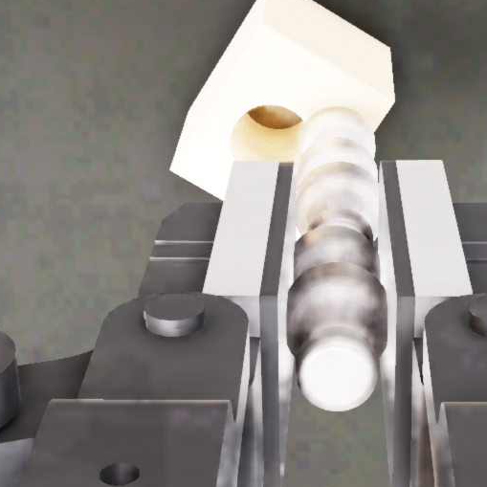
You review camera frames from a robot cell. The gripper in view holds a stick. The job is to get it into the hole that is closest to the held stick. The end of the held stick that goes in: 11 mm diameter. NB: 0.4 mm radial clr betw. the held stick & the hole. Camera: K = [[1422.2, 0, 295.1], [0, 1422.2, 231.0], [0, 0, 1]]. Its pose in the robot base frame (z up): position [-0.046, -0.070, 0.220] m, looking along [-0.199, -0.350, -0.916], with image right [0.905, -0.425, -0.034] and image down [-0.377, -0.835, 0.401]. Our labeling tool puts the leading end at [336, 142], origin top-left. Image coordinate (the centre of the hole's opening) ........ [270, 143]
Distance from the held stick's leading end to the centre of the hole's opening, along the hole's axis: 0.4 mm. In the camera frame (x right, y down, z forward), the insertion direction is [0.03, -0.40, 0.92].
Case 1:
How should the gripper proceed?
Swing the stick's rear end 4.2° to the far side, pivoting on its leading end. Shift the stick 9.5 mm left and 1.2 mm to the far side. Then slide it straight in.
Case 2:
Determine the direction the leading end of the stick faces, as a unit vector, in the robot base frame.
[-0.04, -0.06, -1.00]
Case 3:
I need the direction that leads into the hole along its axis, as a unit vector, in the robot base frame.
[0.00, 0.00, -1.00]
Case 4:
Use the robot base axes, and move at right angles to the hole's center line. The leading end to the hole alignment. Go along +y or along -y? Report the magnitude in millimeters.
3.6 mm +y
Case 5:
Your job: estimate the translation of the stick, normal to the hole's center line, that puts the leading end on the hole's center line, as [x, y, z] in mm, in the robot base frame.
[-8.8, 3.6, 0.0]
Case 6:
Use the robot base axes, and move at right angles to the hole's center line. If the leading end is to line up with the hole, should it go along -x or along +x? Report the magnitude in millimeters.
8.8 mm -x
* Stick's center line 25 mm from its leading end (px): [336, 196]
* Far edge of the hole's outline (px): [267, 181]
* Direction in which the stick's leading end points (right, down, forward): [0.03, -0.33, 0.94]
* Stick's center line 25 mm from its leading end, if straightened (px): [335, 209]
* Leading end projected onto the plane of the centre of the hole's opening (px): [336, 141]
